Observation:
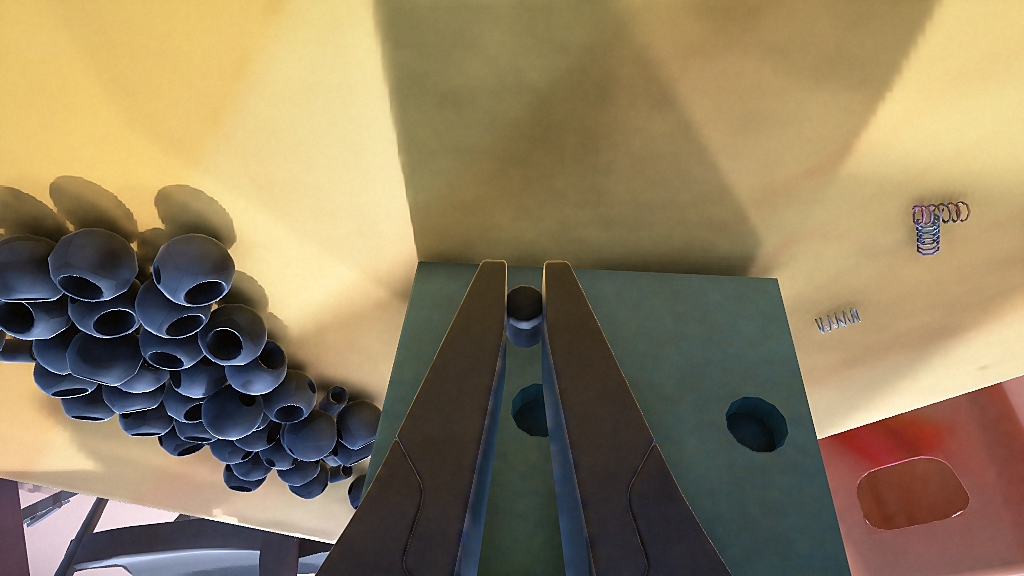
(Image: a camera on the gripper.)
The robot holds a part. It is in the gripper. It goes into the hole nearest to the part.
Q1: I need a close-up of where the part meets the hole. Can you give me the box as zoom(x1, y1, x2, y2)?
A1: zoom(370, 210, 650, 490)
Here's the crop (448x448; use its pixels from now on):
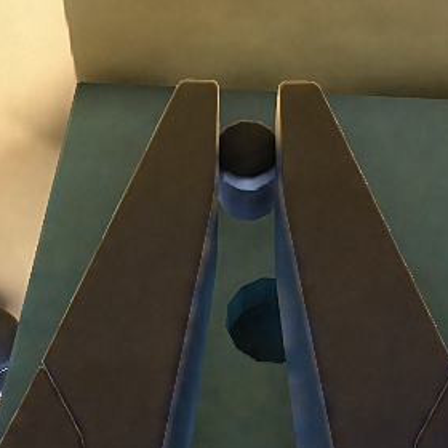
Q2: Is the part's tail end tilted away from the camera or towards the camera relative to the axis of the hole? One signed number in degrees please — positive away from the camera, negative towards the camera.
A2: -12
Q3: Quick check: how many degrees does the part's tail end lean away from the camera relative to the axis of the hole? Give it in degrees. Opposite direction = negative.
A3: -12
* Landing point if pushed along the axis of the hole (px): (250, 283)
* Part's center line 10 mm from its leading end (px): (247, 159)
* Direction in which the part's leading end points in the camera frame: [0.04, 0.44, 0.90]
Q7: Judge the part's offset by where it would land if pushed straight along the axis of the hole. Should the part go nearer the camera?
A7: Yes
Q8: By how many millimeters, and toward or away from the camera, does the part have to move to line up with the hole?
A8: 5.4 mm toward the camera.
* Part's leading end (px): (248, 192)
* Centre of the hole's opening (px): (272, 318)
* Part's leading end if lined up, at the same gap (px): (274, 230)
